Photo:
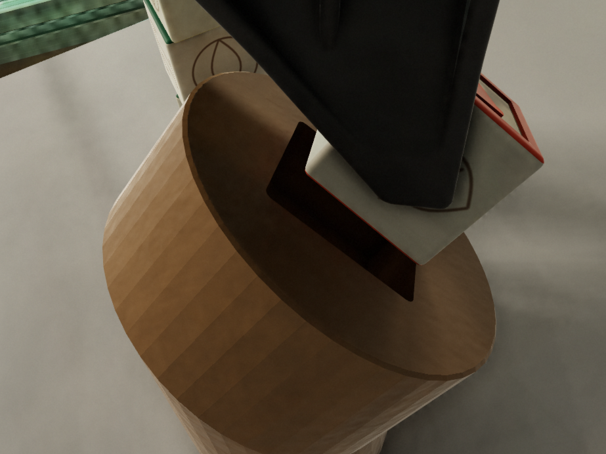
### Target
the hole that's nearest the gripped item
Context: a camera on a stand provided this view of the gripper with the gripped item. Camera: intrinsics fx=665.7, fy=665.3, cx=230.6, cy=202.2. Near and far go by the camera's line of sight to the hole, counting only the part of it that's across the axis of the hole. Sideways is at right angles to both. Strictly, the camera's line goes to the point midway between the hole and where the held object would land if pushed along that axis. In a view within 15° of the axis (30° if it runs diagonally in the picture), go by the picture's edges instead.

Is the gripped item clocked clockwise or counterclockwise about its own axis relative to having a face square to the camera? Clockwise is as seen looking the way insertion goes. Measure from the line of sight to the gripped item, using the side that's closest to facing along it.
counterclockwise
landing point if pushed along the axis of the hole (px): (351, 202)
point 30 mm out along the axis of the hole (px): (453, 102)
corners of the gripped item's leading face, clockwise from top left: (318, 117), (417, 200), (421, 271), (301, 173)
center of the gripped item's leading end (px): (365, 188)
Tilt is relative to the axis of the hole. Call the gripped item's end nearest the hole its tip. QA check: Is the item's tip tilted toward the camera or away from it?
The tip is tilted 5° toward the camera.
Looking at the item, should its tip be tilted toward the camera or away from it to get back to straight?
away
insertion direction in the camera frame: [-0.54, 0.64, 0.55]
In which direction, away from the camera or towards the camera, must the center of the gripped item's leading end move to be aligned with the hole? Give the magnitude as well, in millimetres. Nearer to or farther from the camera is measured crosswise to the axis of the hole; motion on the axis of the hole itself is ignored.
0 mm
